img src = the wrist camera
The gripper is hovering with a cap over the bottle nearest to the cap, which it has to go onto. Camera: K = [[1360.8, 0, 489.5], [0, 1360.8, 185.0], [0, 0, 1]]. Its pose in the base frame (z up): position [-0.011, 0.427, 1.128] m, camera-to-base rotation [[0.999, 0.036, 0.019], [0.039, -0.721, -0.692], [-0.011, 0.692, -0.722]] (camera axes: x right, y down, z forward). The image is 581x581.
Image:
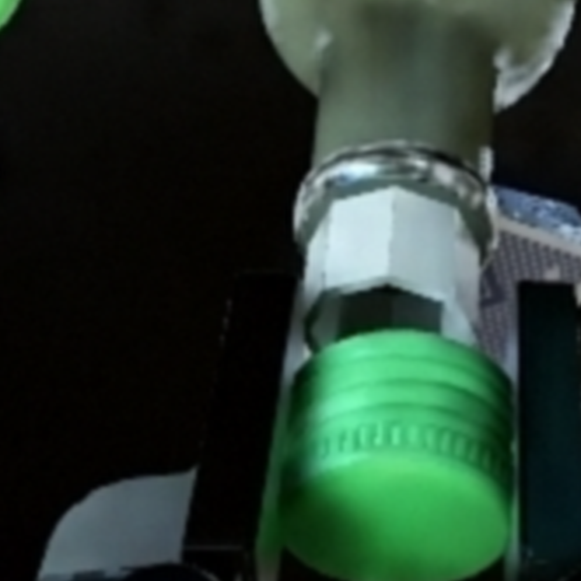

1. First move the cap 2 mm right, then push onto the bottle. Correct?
No. That move goes the wrong way. Move the cap 2 mm left. Then guide it straight on.
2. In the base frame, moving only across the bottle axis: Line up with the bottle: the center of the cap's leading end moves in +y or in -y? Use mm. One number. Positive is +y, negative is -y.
0
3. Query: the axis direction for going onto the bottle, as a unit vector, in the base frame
[0.00, 0.00, -1.00]
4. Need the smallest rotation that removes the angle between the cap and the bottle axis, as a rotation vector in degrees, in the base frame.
[0, -1, 0]
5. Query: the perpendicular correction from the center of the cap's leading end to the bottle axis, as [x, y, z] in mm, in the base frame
[-2.4, 0.2, 0.0]
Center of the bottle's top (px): (386, 335)
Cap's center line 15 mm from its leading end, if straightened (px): (395, 513)
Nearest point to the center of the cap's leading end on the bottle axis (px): (381, 394)
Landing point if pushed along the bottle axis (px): (407, 337)
